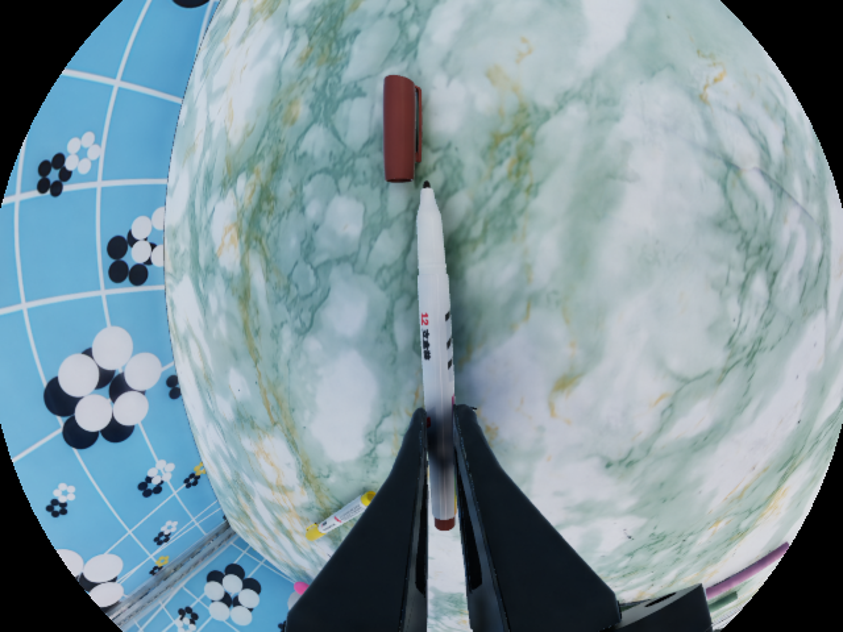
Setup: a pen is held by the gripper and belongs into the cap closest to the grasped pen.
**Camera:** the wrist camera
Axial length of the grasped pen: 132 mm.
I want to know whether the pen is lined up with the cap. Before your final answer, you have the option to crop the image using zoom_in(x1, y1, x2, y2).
zoom_in(340, 100, 490, 250)
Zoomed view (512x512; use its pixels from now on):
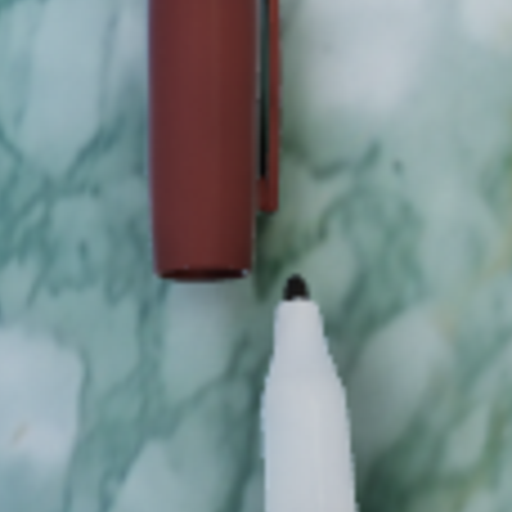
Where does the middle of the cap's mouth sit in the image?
(203, 275)
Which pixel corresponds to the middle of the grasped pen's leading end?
(295, 275)
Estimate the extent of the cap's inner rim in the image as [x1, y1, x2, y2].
[159, 268, 247, 281]
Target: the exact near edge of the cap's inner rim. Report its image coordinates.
(201, 268)
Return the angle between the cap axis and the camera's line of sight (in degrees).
81
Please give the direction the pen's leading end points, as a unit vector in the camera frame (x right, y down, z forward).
[-0.06, -1.00, -0.06]
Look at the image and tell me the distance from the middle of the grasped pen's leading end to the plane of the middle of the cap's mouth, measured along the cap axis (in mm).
1
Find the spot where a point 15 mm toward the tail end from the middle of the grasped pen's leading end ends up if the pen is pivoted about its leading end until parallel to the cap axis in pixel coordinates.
(296, 421)
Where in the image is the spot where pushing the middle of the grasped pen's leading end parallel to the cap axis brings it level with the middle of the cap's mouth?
(295, 264)
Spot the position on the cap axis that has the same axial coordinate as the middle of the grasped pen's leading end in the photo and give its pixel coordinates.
(203, 285)
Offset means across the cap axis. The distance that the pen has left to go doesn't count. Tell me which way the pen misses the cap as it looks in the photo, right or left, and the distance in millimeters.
Right, 9 millimeters
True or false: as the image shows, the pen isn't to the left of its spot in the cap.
True
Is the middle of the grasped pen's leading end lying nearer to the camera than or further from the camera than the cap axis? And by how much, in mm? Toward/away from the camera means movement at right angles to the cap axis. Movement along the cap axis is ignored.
Unclear from this view: probably between 17 mm nearer and 3 mm nearer. I'd look again from closer, or from another side.
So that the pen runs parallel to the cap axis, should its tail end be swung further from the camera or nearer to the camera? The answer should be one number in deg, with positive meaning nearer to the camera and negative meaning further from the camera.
-14
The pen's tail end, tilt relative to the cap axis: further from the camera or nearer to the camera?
Nearer
